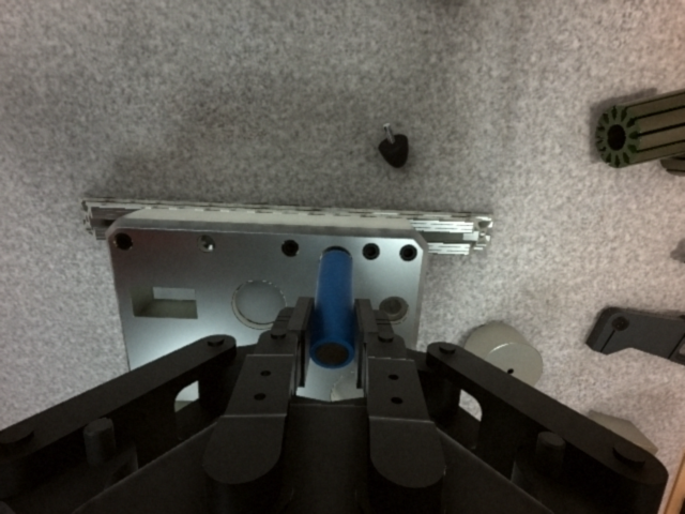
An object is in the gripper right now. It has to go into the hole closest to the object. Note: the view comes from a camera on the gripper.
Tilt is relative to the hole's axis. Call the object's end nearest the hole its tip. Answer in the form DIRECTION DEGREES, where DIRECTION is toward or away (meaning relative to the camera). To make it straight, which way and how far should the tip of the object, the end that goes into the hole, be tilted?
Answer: away 15
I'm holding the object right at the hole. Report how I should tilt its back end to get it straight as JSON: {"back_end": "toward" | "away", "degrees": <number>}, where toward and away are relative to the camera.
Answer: {"back_end": "toward", "degrees": 15}
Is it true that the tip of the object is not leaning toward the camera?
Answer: No
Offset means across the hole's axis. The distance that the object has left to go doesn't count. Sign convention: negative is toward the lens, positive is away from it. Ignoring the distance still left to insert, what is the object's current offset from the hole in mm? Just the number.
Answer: -2.0
